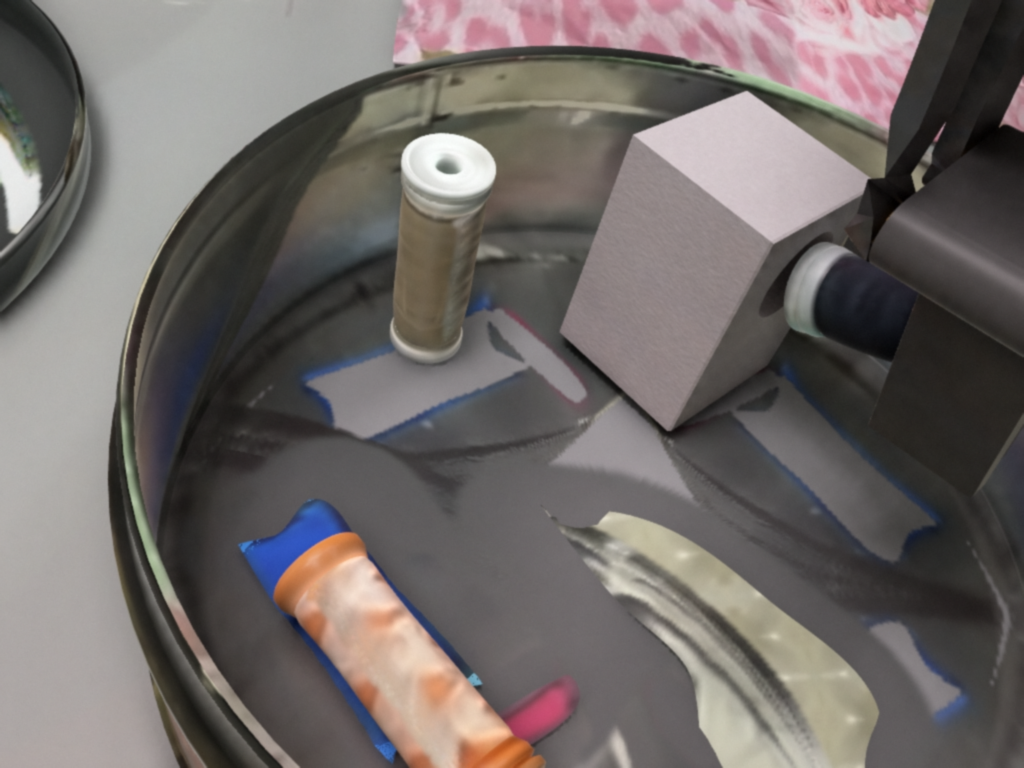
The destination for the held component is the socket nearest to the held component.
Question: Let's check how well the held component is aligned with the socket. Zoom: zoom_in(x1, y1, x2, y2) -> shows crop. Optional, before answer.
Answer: zoom_in(740, 180, 960, 400)
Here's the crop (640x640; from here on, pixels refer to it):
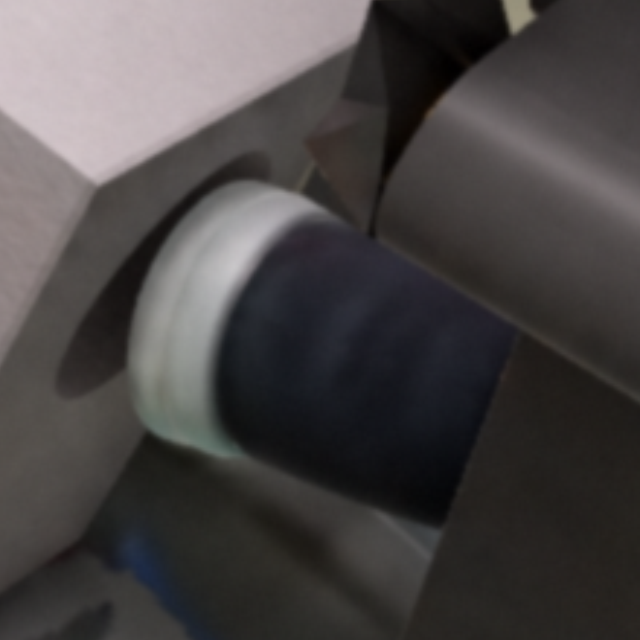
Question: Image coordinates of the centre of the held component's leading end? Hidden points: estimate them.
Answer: (206, 309)
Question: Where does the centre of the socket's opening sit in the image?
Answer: (163, 277)
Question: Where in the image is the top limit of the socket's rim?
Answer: (268, 153)
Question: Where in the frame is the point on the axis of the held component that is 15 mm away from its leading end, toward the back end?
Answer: (383, 366)
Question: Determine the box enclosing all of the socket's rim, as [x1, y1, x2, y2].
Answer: [55, 150, 270, 399]
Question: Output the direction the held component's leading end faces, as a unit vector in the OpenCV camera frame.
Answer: [-0.62, -0.34, 0.71]
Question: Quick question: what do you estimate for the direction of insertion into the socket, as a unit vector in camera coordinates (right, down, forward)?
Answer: [-0.66, -0.65, 0.38]
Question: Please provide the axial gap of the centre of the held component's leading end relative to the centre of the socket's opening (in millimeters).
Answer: 4
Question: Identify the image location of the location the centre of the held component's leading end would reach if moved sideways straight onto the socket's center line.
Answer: (205, 310)
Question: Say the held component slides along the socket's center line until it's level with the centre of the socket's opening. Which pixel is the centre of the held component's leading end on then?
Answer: (164, 276)
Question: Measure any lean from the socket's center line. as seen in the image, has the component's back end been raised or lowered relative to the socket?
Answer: it's been raised.
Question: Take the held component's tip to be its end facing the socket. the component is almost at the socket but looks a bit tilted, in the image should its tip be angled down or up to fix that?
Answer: its tip should be angled up.
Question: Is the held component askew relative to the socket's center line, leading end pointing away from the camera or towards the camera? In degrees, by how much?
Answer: 20° away
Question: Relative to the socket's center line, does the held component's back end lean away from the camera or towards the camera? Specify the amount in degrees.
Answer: 20° towards
